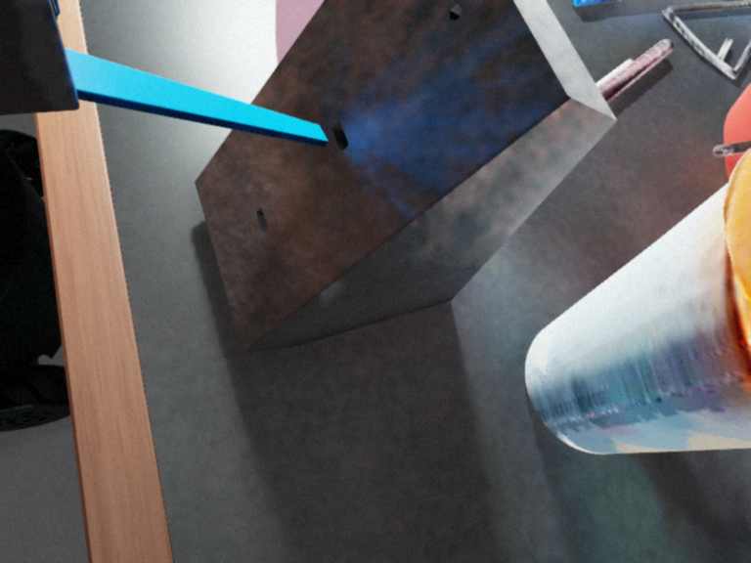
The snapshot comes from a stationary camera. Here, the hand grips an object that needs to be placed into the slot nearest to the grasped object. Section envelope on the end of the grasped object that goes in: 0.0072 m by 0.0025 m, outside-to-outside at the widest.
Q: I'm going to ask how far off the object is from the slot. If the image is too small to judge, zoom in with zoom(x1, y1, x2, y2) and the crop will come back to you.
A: zoom(240, 100, 380, 240)
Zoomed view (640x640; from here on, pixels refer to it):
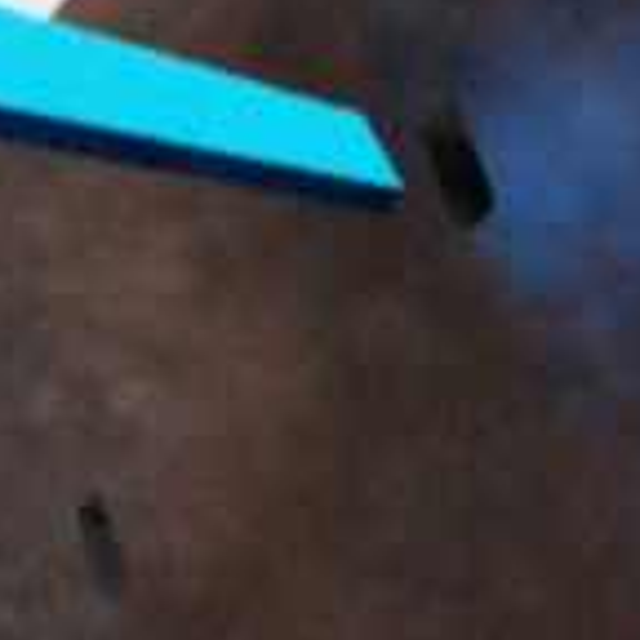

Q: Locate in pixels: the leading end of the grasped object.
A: (379, 167)

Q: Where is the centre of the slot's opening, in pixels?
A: (457, 167)

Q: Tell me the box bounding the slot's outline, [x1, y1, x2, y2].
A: [419, 94, 497, 241]

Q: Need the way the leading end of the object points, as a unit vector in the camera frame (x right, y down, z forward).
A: [0.68, -0.01, 0.74]

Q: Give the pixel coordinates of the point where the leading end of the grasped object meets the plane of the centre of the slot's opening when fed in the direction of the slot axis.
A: (422, 176)

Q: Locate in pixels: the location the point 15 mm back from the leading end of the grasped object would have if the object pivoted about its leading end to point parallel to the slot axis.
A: (174, 123)

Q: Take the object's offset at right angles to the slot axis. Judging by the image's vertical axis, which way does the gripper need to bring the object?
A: Up

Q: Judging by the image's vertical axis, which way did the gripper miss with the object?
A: Down

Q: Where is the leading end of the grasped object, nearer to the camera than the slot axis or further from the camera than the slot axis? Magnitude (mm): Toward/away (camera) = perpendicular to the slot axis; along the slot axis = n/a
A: 3.1 mm further

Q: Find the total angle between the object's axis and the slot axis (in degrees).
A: 2.2
